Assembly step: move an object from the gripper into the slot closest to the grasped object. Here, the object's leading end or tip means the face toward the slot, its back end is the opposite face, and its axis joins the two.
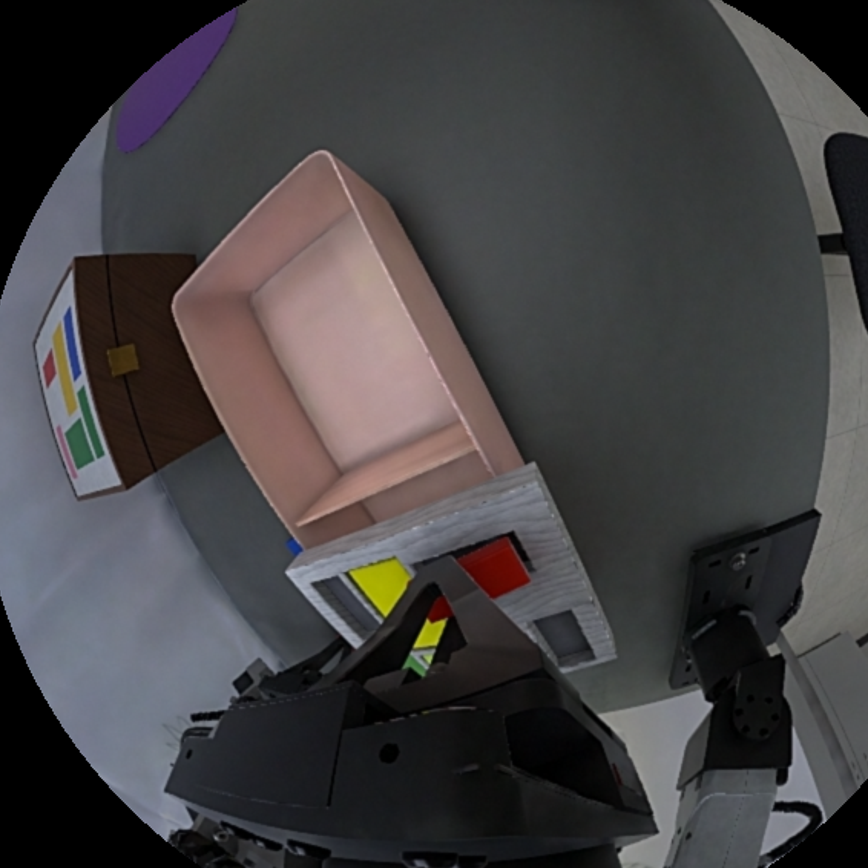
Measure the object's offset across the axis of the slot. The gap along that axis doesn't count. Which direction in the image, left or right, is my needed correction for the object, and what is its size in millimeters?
Right, 0.9 mm
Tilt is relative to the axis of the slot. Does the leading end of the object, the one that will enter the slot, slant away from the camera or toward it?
away
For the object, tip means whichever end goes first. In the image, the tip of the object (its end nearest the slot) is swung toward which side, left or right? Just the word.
left
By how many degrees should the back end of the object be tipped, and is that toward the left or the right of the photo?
8°, toward the left.
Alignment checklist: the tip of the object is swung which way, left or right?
left
